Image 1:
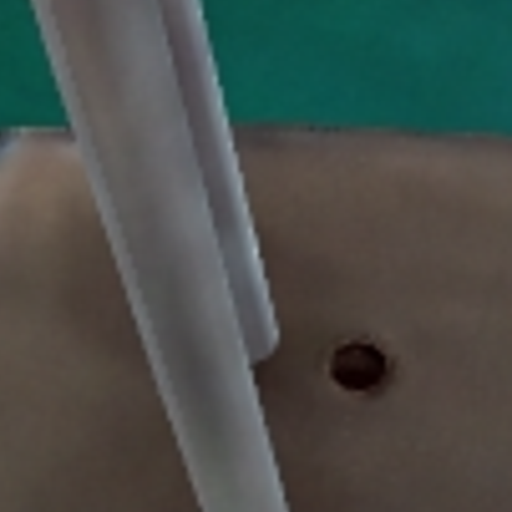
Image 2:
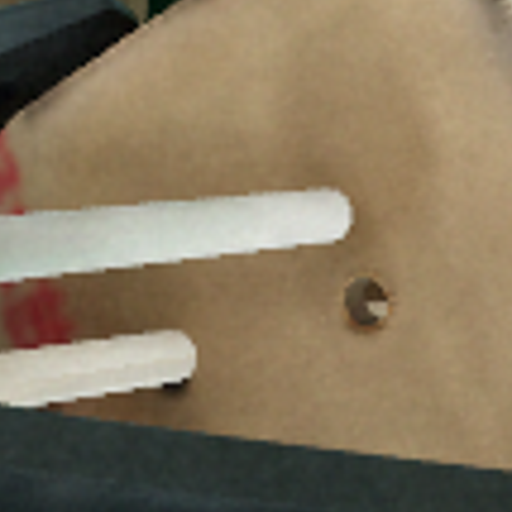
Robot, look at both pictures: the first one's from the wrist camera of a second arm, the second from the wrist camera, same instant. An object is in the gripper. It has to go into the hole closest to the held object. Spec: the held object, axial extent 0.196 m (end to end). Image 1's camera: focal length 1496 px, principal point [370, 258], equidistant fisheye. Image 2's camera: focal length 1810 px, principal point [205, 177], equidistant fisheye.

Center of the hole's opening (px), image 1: [357, 366]
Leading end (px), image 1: [248, 344]
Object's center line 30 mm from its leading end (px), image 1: [176, 73]
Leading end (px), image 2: [333, 214]
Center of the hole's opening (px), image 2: [365, 301]
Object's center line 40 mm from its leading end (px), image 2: [40, 244]
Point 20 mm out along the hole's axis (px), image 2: [250, 335]
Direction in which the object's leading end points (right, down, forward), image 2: [0.60, -0.04, 0.80]
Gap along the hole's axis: 0.6 mm
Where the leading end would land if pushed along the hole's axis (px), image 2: [337, 213]
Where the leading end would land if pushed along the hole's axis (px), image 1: [249, 349]
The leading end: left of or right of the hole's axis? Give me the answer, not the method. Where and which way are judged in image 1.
Left
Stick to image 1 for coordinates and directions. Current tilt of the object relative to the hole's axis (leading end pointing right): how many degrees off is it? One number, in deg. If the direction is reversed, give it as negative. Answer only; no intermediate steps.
4
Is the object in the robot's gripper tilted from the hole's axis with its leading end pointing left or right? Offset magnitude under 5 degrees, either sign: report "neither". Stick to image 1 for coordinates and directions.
neither
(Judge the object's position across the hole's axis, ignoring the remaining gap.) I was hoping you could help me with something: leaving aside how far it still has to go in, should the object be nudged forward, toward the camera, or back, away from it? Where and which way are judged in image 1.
forward
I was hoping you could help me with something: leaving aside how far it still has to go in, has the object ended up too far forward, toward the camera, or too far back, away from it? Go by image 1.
back
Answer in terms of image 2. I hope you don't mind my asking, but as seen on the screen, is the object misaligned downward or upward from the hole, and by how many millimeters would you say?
Upward, 8.5 mm
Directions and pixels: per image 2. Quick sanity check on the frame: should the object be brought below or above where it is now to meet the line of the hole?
Below
